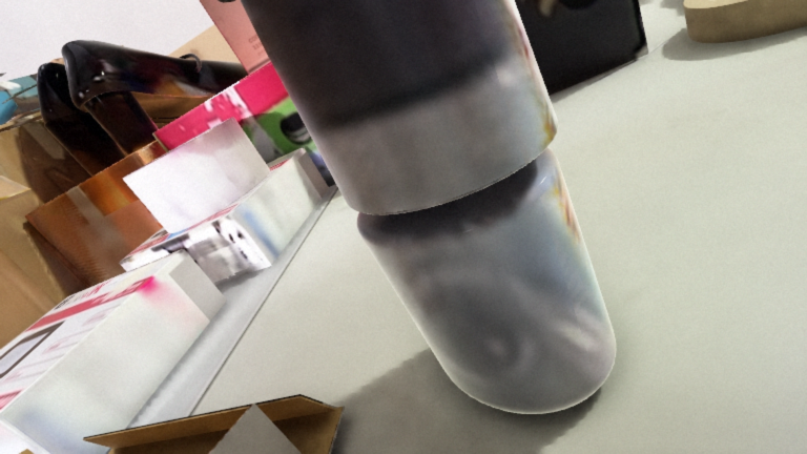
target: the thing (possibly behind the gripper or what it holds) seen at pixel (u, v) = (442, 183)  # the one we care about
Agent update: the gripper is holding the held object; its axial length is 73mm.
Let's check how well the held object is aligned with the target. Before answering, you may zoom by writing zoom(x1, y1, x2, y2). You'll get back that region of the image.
zoom(220, 0, 630, 410)
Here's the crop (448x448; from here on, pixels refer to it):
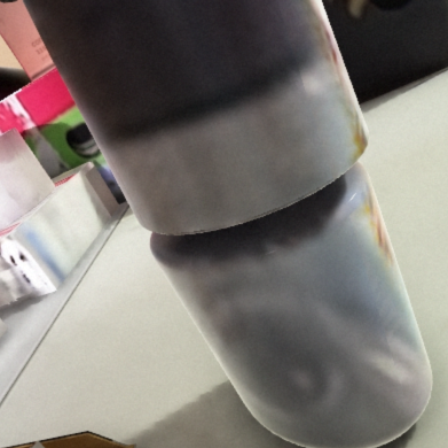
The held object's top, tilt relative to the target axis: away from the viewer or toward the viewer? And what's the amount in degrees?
0°
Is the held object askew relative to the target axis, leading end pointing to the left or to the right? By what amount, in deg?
1° left
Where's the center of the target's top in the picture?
(243, 200)
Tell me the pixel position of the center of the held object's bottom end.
(239, 174)
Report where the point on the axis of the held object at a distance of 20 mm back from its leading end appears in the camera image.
(192, 71)
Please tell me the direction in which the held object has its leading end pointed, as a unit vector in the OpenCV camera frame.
[0.43, 0.80, 0.41]
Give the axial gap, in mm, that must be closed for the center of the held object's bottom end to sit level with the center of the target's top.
5 mm
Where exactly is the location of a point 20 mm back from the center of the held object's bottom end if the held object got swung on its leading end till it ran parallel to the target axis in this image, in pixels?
(191, 72)
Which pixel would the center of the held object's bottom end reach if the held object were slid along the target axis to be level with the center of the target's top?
(251, 198)
